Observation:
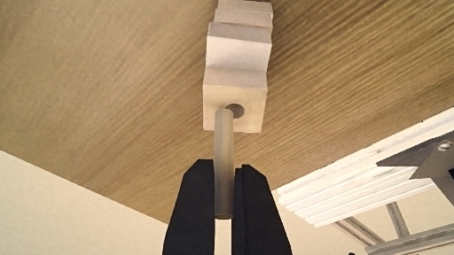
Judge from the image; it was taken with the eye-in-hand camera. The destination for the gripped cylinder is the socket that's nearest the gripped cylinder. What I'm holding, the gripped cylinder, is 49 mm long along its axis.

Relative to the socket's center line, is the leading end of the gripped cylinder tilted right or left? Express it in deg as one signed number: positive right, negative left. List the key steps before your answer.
Leading end at (223, 113)
30 mm back along its center line: (223, 171)
If it were straight, that would be at (220, 163)
The difference has a component of 2.8 px right
At about 2.41 px/mm, that's 2.8 / 2.41 = 1.2 mm
Its rear end leans asin(1.2 / 30) = 2° that way, so its leading end points left
=> -2
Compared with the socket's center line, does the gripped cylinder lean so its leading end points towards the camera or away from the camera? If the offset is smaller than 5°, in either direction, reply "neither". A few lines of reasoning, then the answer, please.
Leading end at (223, 113)
30 mm back along its center line: (223, 171)
If it were straight, that would be at (220, 163)
The difference has a component of 9.7 px away from the camera
At about 1.46 px/mm, that's 9.7 / 1.46 = 6.6 mm
Its rear end leans asin(6.6 / 30) = 13° that way, so its leading end points towards the camera
=> towards
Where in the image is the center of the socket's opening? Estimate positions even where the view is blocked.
(234, 111)
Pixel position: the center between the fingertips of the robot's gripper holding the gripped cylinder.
(223, 175)
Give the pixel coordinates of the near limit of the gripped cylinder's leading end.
(224, 108)
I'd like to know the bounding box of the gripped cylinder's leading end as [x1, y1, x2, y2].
[214, 108, 233, 118]
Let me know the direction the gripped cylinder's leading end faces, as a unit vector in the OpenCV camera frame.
[0.00, -0.85, 0.53]
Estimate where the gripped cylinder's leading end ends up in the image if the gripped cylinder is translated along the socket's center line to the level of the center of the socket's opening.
(224, 110)
